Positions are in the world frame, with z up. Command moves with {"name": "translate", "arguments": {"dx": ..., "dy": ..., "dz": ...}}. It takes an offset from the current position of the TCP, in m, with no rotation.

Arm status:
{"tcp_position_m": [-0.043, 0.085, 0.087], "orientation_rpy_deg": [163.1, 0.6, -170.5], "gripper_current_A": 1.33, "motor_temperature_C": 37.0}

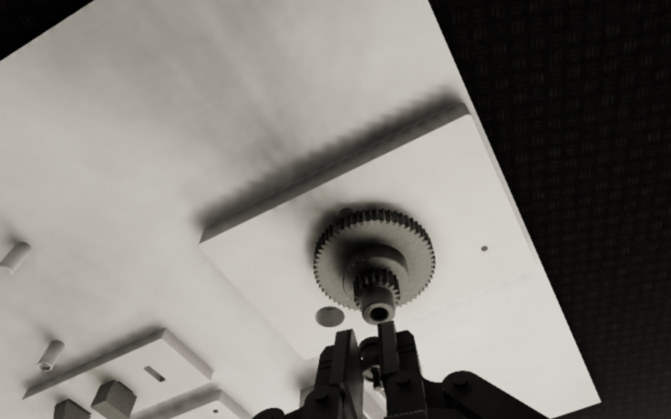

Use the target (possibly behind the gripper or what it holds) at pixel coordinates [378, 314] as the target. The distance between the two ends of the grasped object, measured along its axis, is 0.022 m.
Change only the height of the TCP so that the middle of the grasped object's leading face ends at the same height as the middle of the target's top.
{"name": "translate", "arguments": {"dx": 0.000, "dy": 0.000, "dz": -0.013}}
